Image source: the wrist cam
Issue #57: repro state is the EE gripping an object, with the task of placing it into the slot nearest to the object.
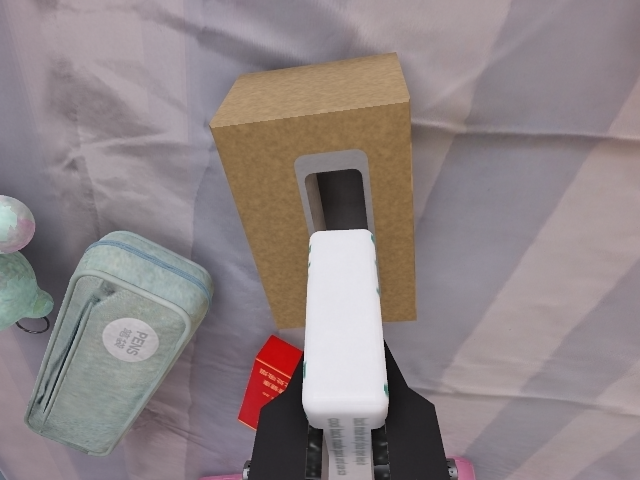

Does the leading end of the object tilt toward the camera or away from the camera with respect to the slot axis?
Toward

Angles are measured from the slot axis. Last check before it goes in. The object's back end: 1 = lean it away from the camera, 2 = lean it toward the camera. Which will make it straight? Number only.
2

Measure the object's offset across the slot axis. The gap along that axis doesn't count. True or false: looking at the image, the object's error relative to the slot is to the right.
True

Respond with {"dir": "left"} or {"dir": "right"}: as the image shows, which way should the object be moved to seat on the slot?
{"dir": "left"}

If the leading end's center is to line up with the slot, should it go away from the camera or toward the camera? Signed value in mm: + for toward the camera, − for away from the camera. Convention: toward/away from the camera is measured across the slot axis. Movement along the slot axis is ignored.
-4.2

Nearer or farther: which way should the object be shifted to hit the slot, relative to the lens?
Farther

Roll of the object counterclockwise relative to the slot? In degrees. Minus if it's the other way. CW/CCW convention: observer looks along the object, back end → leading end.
-5

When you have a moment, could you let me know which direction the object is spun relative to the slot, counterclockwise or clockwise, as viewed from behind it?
Clockwise
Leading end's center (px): (345, 287)
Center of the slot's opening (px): (342, 238)
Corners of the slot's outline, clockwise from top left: (302, 174), (361, 167), (375, 290), (327, 293)
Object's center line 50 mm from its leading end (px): (349, 451)
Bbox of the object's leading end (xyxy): [310, 225, 371, 332]
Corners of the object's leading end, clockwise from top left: (310, 228), (371, 225), (370, 331), (325, 332)
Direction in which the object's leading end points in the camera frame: [0.02, -0.73, 0.68]
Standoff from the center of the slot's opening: 31.1 mm
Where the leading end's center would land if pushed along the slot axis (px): (345, 229)
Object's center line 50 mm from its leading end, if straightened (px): (343, 438)
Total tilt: 9°
